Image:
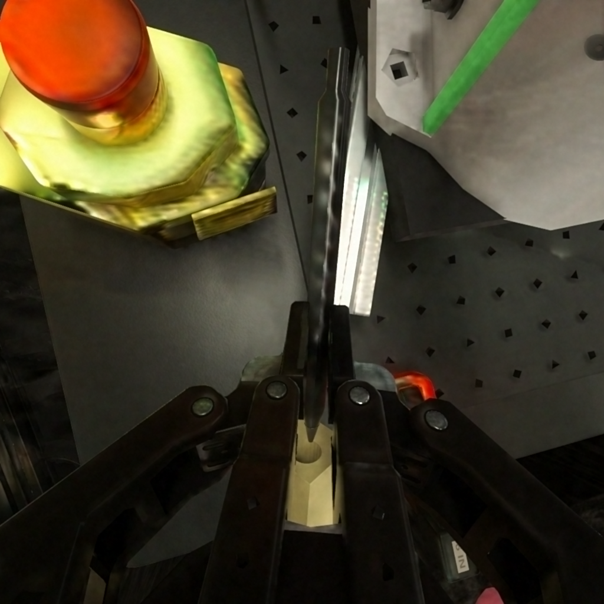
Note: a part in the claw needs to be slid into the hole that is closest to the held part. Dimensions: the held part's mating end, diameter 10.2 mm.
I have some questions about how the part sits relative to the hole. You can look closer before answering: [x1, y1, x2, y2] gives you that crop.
[240, 360, 360, 480]
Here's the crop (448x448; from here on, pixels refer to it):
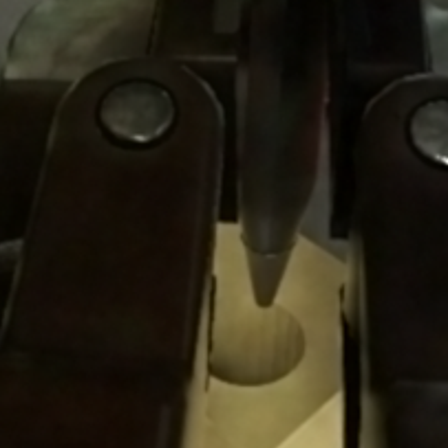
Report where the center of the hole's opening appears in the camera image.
(245,338)
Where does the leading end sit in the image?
(264,301)
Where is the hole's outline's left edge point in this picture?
(186,333)
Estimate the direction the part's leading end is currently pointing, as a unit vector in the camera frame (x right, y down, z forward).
[-0.05, 0.92, 0.39]
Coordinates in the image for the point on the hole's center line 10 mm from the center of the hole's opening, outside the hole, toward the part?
(250,272)
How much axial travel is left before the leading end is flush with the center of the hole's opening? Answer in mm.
2.9 mm
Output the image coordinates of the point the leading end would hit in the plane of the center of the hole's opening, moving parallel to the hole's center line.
(262,320)
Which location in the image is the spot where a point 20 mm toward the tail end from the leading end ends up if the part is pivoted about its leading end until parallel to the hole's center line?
(274,163)
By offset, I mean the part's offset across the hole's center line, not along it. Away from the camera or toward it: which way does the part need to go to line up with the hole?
toward
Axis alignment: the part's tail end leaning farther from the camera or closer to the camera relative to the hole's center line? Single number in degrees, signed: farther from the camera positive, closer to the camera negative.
0
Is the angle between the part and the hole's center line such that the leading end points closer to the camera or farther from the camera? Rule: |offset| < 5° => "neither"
neither
